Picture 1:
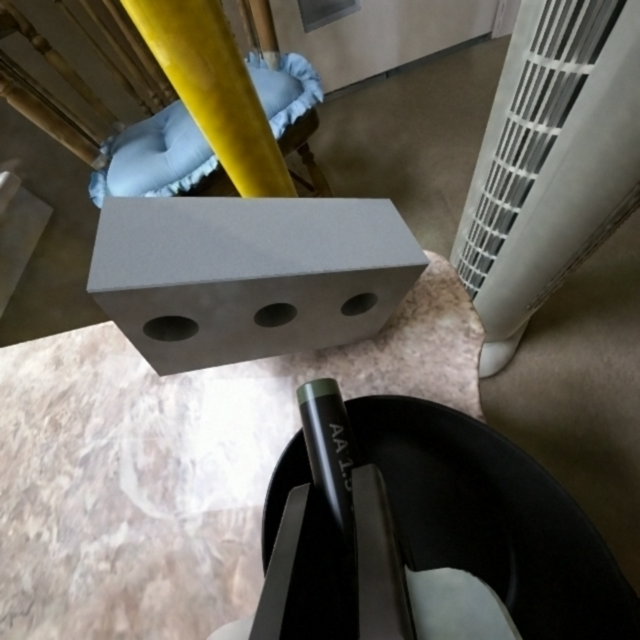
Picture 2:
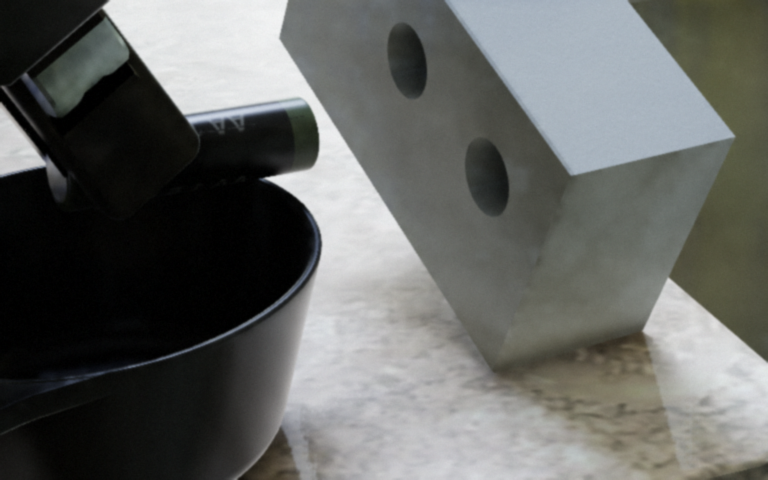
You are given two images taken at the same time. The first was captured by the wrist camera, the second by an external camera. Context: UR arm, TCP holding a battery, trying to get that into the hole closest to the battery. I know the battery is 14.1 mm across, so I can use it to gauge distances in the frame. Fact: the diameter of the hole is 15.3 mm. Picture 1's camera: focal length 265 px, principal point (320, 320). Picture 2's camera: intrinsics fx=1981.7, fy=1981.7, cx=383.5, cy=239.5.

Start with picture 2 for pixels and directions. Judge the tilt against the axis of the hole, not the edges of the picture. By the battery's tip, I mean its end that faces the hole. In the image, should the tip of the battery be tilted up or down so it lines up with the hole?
up
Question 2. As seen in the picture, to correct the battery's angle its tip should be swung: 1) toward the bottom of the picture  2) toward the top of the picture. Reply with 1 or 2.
2
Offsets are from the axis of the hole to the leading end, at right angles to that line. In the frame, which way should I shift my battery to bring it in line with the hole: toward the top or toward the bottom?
top
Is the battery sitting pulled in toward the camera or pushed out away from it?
Pulled in toward the camera, 2.0 mm.
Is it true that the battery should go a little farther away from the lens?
Yes
